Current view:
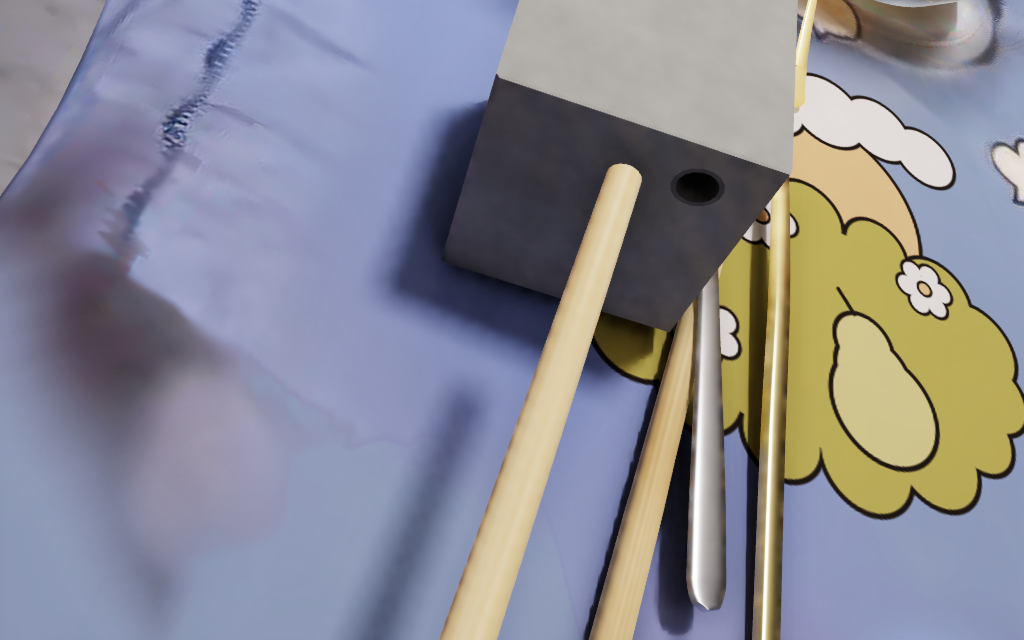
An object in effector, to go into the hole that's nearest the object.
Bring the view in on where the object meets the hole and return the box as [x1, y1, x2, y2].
[460, 0, 780, 320]
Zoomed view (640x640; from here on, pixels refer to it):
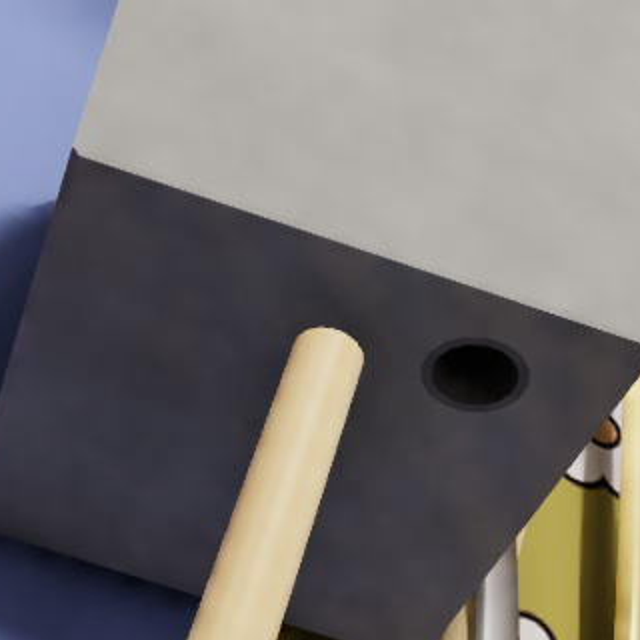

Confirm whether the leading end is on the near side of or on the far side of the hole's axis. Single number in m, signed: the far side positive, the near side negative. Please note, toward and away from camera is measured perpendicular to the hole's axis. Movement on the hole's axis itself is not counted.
-0.0127

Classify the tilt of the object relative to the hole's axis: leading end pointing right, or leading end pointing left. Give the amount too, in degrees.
Right, 6°

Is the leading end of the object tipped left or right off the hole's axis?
Right
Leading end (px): (330, 346)
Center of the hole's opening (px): (474, 375)
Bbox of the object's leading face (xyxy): [296, 319, 365, 372]
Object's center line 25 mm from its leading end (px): (243, 604)
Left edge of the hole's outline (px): (431, 370)
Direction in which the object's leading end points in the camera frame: [0.31, -0.79, 0.53]
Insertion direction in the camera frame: [0.20, -0.81, 0.55]
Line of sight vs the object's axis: 46°
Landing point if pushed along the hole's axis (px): (348, 246)
